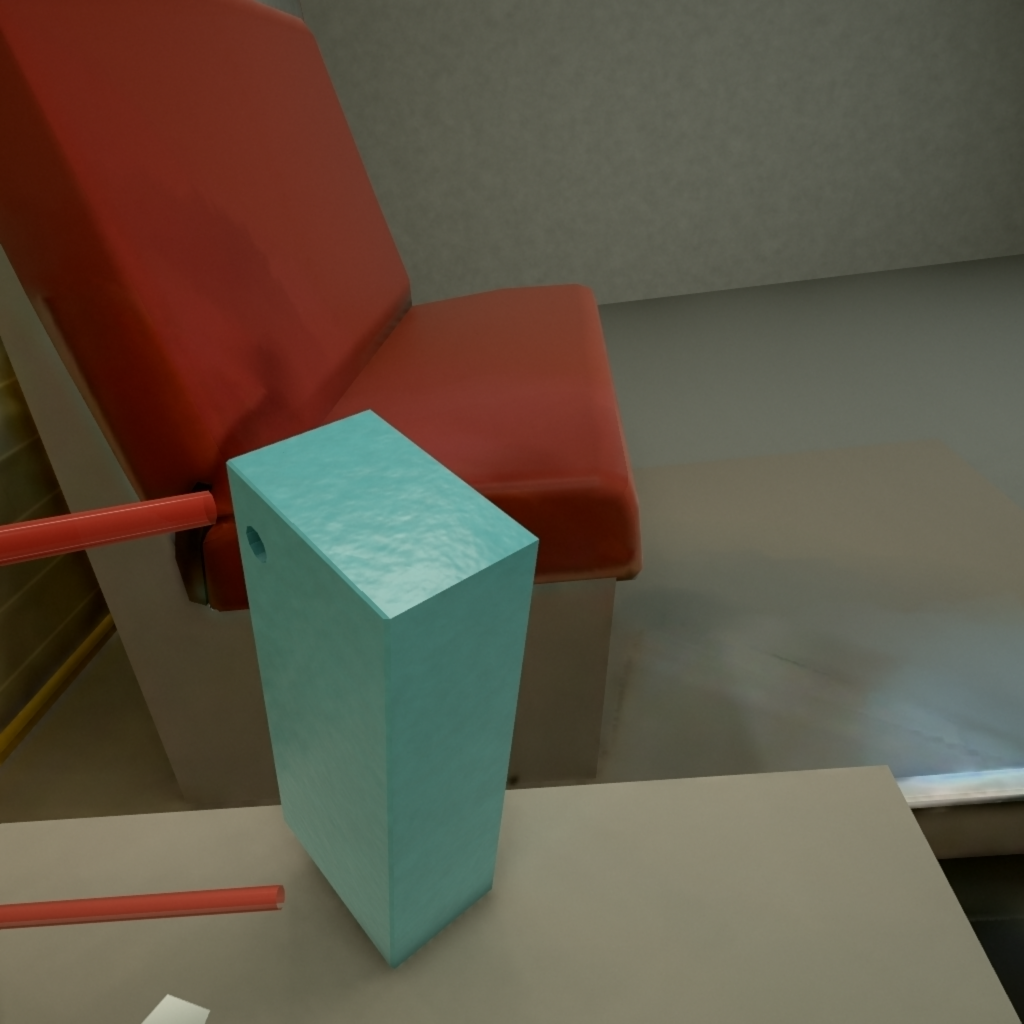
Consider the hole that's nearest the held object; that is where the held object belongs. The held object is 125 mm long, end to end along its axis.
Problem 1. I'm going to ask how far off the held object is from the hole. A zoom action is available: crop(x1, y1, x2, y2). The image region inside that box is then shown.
crop(0, 300, 330, 630)
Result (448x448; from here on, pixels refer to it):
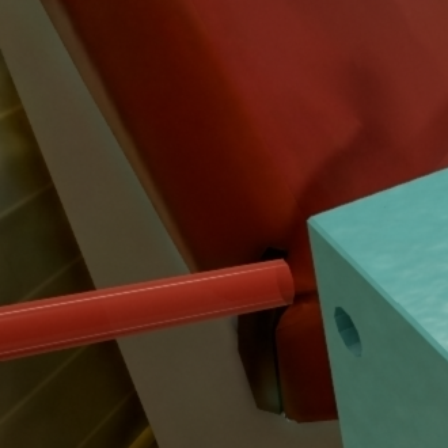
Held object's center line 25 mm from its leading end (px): [43, 326]
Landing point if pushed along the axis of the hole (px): [332, 263]

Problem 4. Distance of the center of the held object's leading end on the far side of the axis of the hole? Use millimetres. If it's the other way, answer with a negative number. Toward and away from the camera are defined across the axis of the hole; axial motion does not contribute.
-5.2

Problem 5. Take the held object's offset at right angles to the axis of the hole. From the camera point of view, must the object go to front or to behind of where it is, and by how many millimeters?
To behind, 5.2 mm
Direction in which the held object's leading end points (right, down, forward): [0.76, -0.18, 0.62]
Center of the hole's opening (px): [348, 331]

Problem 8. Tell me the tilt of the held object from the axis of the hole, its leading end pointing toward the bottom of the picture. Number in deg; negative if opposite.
11

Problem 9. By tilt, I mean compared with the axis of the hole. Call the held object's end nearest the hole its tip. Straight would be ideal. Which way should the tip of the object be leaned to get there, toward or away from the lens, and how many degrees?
Toward the lens, 4°

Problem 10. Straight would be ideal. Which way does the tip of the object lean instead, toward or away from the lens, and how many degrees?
Away from the lens, 4°
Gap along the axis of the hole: 6.0 mm
